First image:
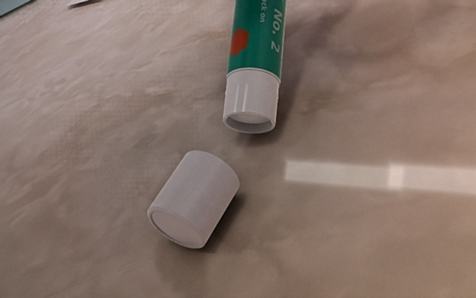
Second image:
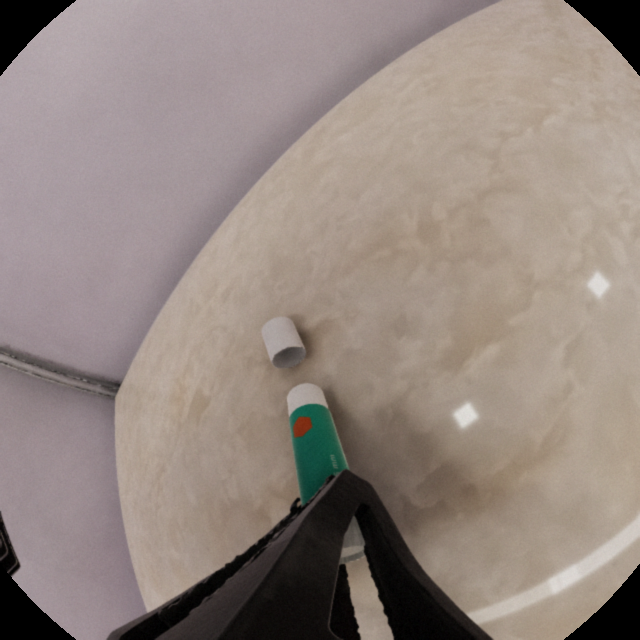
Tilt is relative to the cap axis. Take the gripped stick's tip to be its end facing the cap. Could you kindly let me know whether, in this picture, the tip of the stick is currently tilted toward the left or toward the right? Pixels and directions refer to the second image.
The tip is tilted toward the right.
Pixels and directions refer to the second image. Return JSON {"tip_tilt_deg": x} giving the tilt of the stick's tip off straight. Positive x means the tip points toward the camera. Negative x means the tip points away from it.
{"tip_tilt_deg": -26}
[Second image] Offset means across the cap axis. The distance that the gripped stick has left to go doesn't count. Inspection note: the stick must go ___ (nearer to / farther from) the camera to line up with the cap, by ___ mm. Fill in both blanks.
Nearer to, 1.8 mm
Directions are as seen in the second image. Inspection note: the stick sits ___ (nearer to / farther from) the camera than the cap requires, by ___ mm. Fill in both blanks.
Farther from, 1.8 mm
